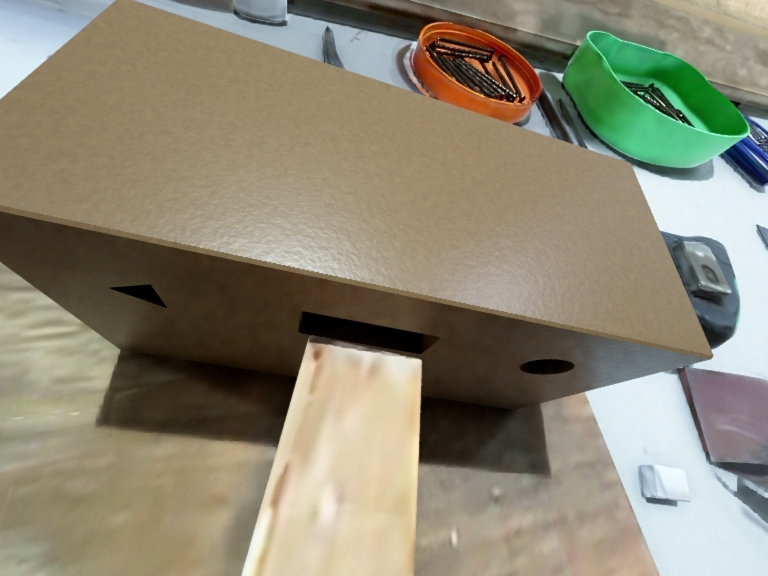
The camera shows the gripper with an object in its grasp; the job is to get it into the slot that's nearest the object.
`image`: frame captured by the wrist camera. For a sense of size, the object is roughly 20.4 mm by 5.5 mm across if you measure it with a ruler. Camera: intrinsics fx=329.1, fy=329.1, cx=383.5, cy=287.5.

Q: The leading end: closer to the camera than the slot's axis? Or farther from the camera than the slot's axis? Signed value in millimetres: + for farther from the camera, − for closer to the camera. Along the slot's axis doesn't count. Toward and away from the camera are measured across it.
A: 0
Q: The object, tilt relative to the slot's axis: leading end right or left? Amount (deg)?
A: Right, 1.9 deg
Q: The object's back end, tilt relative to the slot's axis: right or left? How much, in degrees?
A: Left, 1.9 deg
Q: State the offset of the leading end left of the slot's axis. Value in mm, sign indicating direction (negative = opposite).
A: 0
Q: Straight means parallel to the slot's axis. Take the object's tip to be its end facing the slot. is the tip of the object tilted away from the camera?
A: yes
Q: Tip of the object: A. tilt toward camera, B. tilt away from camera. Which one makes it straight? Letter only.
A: A
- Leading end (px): (364, 353)
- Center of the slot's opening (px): (367, 334)
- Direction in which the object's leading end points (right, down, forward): [0.10, -0.78, 0.62]
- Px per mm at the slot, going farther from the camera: 2.0
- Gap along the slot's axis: 4 mm
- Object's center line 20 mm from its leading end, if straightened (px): (349, 480)
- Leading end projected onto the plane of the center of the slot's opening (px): (366, 333)
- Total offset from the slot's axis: 1 mm
